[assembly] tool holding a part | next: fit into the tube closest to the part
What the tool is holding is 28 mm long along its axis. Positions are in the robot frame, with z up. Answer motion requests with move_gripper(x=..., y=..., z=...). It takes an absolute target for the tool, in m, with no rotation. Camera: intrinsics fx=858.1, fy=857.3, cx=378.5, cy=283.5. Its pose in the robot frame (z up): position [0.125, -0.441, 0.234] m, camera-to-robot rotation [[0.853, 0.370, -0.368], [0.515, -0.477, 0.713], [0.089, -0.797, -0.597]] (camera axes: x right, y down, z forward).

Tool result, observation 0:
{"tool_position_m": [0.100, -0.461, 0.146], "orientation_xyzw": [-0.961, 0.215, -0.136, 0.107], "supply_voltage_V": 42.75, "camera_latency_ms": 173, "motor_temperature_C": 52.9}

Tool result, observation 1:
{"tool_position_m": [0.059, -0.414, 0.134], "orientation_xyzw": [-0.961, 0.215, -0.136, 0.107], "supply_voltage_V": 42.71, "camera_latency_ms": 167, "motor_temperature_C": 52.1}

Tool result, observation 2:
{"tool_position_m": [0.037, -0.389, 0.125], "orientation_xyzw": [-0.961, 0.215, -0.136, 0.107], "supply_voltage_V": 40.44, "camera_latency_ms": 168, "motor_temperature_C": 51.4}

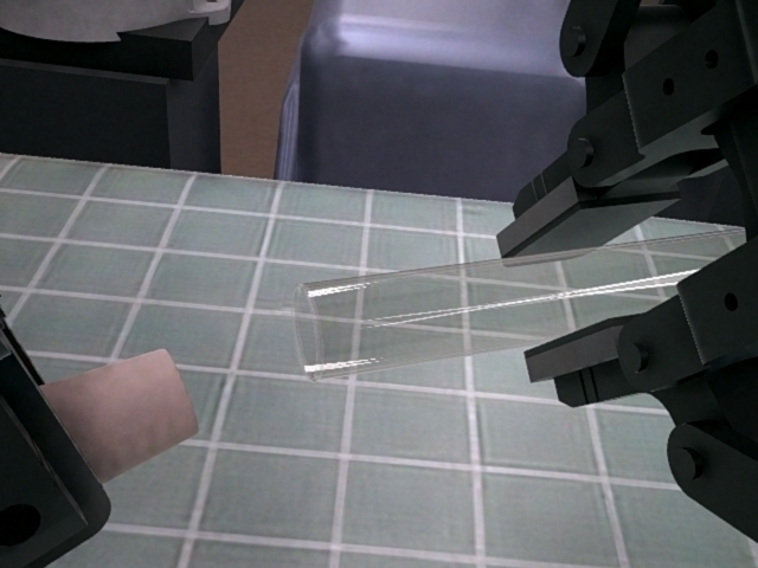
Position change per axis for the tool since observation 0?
[-0.063, 0.072, -0.021]
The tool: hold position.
move_gripper(x=0.037, y=-0.389, z=0.125)
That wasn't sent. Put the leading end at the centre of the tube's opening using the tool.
move_gripper(x=0.042, y=-0.360, z=0.121)
